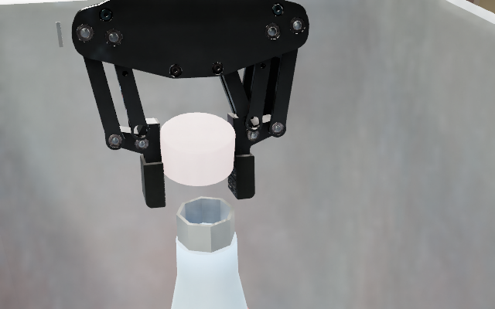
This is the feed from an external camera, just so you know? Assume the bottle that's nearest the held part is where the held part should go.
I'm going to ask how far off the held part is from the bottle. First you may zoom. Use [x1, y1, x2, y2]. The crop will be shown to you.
[120, 70, 300, 250]
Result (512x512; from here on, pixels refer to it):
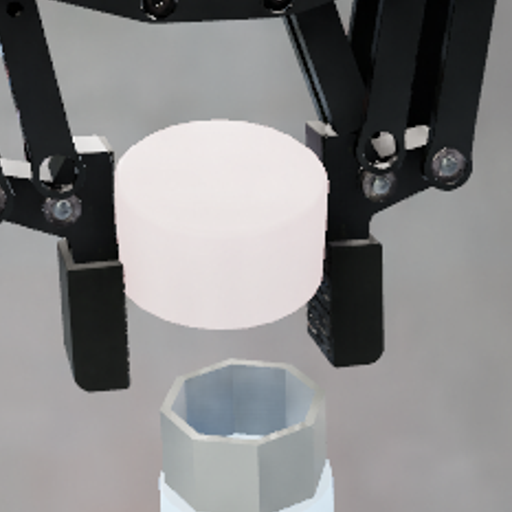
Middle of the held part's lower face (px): [219, 265]
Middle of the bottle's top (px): [243, 400]
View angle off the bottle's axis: 58 degrees
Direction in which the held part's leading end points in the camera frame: [-0.06, 0.82, 0.58]
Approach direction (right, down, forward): [0.00, 0.89, 0.45]
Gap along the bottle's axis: 21 mm
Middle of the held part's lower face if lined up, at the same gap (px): [239, 276]
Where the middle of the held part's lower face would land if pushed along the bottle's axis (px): [224, 388]
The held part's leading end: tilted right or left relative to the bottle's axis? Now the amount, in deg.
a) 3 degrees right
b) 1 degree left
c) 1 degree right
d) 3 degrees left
d
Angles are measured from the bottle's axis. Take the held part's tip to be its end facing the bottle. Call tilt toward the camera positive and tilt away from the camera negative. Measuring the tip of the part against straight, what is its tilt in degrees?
-9°
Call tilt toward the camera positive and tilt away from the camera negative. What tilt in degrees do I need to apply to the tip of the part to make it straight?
+9°
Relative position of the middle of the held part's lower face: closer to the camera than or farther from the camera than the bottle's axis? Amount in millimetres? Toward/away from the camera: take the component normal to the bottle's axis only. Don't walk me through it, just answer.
Farther, 3 mm
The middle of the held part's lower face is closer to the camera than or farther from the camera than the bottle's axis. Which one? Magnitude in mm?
Farther, 3 mm
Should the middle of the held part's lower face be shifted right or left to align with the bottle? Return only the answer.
Right
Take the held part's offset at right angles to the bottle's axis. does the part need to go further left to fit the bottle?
no
